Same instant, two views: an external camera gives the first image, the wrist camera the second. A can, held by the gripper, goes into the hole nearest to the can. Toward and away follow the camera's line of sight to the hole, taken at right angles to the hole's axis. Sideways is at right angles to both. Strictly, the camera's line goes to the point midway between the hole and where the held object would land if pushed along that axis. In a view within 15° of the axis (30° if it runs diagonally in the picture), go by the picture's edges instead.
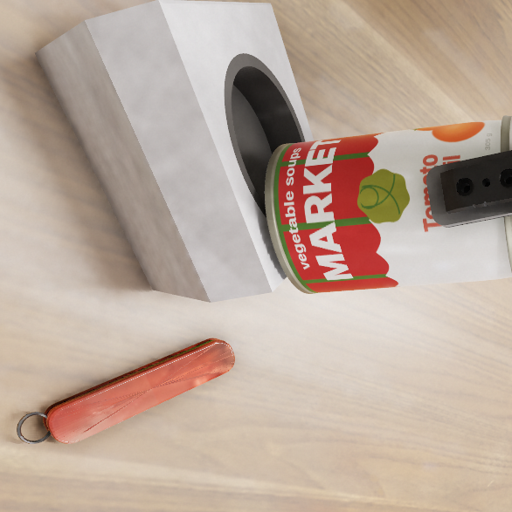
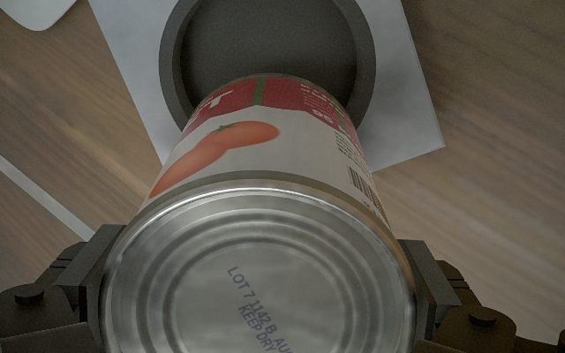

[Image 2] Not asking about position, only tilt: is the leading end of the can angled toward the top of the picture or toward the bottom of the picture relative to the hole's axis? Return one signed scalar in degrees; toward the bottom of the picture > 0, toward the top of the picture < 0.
-5
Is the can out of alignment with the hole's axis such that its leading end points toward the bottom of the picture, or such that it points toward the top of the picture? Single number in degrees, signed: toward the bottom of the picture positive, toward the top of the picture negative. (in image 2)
-5
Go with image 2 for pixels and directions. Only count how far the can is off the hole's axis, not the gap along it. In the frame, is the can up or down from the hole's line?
It's down from the line in the frame.
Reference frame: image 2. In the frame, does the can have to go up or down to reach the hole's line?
It has to go up in the frame.
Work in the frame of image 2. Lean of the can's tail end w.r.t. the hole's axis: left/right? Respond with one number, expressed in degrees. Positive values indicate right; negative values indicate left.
0
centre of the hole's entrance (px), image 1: (275, 150)
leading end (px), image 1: (300, 221)
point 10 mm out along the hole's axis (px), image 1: (295, 145)
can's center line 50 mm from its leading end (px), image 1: (405, 210)
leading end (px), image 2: (270, 163)
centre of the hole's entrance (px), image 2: (267, 72)
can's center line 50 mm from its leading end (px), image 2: (265, 222)
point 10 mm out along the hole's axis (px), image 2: (266, 75)
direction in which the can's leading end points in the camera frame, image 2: [0.01, -0.36, 0.93]
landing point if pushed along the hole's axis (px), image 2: (270, 159)
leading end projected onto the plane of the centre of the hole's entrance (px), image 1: (290, 222)
